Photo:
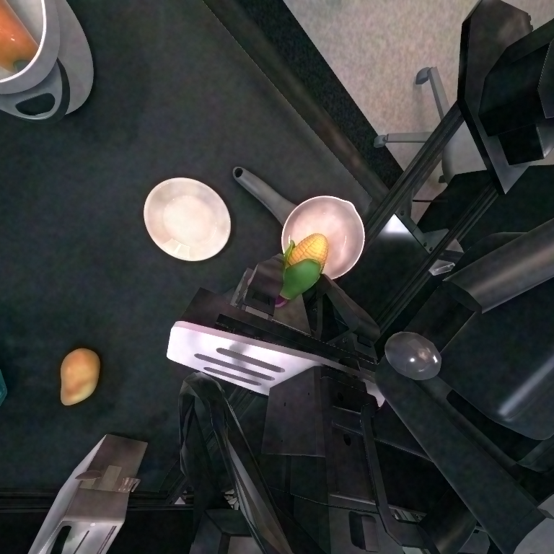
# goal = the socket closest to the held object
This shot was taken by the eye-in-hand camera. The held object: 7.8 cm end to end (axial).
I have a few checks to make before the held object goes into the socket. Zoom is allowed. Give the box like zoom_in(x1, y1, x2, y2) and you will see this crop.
zoom_in(220, 210, 350, 340)
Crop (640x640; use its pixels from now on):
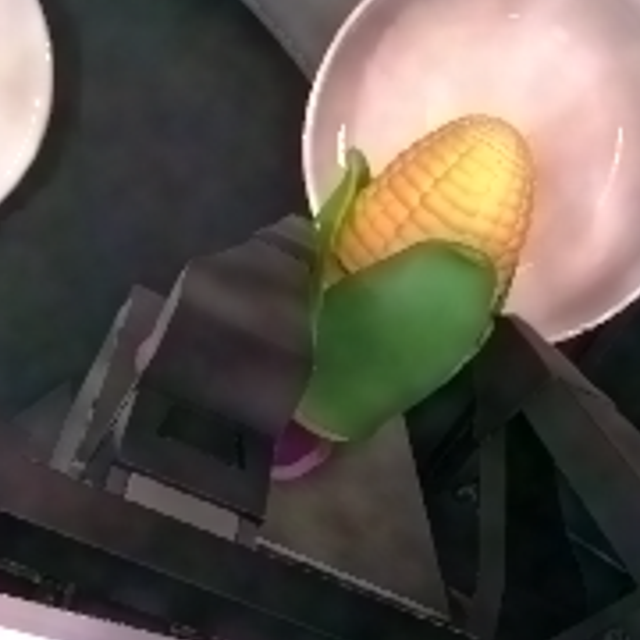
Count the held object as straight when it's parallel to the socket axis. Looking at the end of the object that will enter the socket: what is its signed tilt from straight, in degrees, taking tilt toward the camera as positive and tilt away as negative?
-2°
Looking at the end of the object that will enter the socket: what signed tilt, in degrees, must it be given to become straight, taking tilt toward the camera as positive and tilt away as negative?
2°
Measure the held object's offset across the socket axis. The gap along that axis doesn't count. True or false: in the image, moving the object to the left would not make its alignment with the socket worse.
True
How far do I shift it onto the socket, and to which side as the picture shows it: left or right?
17.2 mm to the left
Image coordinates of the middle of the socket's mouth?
[238, 398]
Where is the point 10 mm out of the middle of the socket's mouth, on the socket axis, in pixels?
[258, 367]
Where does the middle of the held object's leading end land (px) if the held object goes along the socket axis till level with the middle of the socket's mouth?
[299, 435]
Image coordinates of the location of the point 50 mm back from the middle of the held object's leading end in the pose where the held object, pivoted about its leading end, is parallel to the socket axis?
[434, 235]
